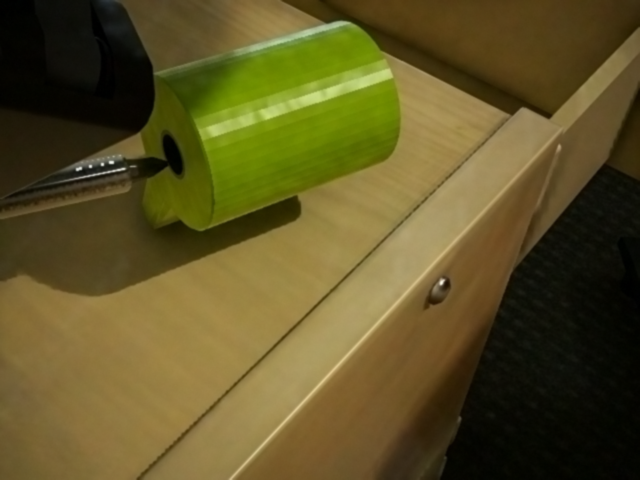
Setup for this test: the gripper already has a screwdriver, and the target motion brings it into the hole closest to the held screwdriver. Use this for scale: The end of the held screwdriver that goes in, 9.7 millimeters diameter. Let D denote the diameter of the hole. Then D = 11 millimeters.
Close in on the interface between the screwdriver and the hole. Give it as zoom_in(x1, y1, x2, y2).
zoom_in(80, 60, 240, 220)
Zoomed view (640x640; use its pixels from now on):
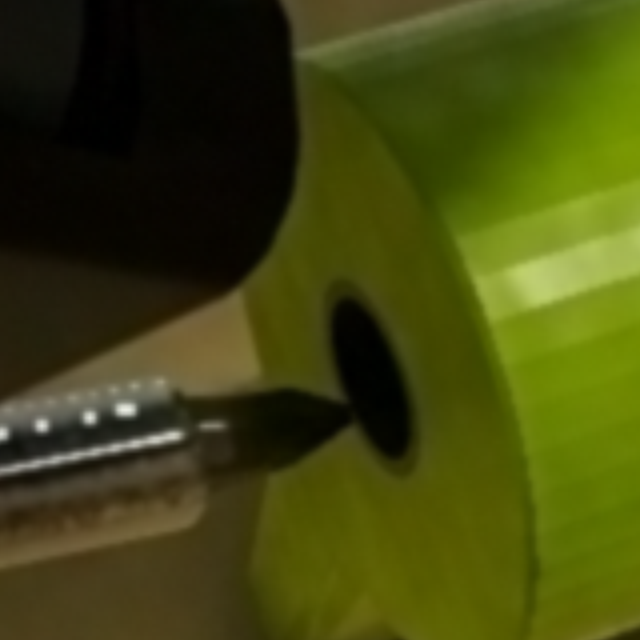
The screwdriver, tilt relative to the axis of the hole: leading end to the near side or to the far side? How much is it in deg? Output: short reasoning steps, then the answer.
If it were straight, the screwdriver would be seen about 71° from end-on
It's seen about 64° from end-on
Its back end leans 71 - 64 = 7° to the near side, so its leading end points to the far side
Answer: 7° to the far side
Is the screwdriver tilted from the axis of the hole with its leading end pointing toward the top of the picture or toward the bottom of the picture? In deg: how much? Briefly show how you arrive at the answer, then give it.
Leading end at (349, 415)
20 mm back along its center line: (61, 474)
If it were straight, that would be at (60, 512)
The difference has a component of 36.2 px toward the top of the picture
At about 16.3 px/mm, that's 36.2 / 16.3 = 2.2 mm
Its back end leans asin(2.2 / 20) = 6° that way, so its leading end points toward the bottom of the picture
Answer: 6° down
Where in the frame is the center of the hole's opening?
(370, 378)
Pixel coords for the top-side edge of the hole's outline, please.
(341, 297)
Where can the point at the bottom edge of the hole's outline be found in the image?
(399, 459)
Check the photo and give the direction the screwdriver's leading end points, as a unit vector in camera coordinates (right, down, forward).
[0.80, -0.23, 0.56]
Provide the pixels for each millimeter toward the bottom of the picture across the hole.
15.6
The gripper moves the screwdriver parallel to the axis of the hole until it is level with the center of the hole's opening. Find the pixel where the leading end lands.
(373, 407)
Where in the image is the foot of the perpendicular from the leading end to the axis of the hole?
(346, 386)
